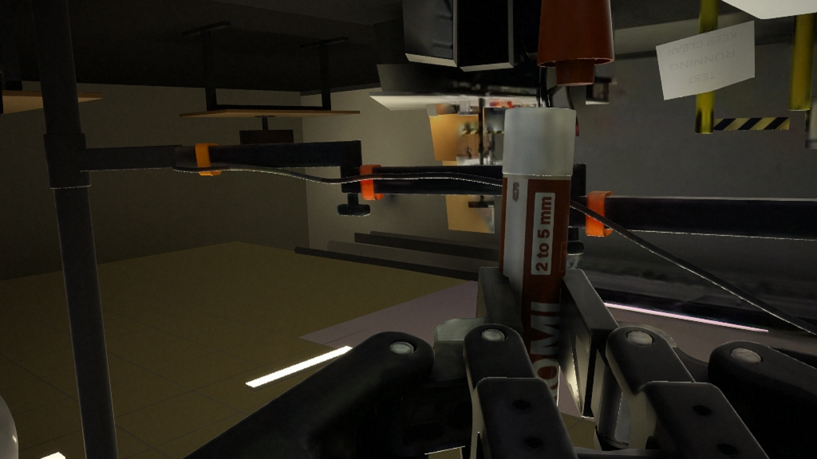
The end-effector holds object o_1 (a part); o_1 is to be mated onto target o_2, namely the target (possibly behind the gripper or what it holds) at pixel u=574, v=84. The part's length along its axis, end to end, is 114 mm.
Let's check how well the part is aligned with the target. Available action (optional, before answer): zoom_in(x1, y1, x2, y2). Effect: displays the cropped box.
zoom_in(410, 30, 610, 230)
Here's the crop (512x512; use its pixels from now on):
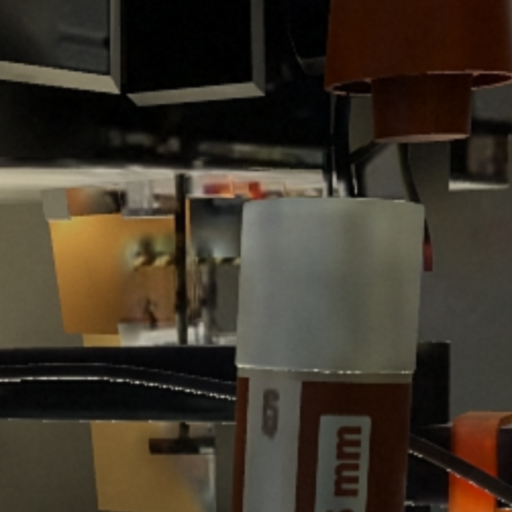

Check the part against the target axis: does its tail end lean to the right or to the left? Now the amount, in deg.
3 degrees left

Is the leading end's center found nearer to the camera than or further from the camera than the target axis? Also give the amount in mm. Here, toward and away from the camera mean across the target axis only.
Can't tell exactly from this view: probably between 6.0 mm nearer and 5.0 mm further. I'd look again from closer, or from another side.

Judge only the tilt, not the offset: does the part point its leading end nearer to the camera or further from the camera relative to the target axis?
Further

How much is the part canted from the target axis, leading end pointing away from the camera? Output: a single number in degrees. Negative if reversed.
+2

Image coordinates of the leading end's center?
(333, 203)

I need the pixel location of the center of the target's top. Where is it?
(421, 138)

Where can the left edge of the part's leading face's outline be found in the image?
(243, 202)

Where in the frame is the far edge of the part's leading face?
(335, 210)

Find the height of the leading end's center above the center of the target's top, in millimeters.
5.9

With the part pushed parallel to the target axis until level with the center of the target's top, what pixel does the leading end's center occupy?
(332, 143)

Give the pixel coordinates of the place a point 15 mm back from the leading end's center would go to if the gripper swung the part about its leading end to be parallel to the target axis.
(333, 354)
